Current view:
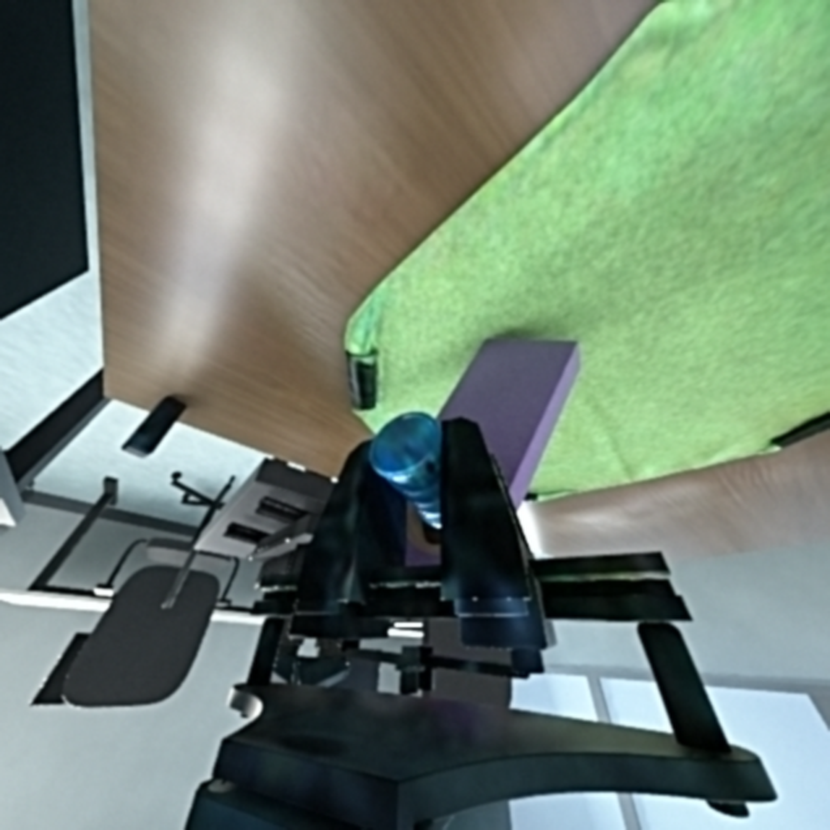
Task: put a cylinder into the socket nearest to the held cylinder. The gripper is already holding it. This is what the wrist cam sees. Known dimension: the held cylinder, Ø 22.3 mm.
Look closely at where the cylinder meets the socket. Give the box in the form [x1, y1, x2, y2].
[350, 400, 550, 600]
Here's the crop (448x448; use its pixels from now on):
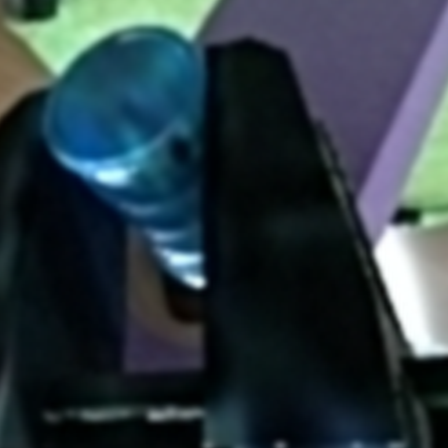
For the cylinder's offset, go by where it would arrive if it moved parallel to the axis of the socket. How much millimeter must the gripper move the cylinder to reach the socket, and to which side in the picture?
6 mm to the left
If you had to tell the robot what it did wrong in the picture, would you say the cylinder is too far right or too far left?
I'd say it's too far right.
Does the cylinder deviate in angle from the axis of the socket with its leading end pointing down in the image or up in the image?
down
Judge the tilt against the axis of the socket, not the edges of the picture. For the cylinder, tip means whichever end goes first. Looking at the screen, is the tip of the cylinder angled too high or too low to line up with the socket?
Too low
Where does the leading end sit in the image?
(215,216)
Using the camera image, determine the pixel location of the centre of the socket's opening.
(202,243)
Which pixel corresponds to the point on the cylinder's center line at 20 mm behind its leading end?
(165,151)
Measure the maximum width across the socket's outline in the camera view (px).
158
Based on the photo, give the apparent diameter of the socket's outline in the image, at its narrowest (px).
138
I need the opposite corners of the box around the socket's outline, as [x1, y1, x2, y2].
[132, 172, 276, 325]
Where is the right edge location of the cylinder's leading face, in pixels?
(282,203)
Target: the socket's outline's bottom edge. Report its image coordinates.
(206,324)
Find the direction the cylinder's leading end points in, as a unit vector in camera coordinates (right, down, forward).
[0.42, 0.65, 0.63]
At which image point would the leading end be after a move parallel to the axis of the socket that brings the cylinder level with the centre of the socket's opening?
(236,240)
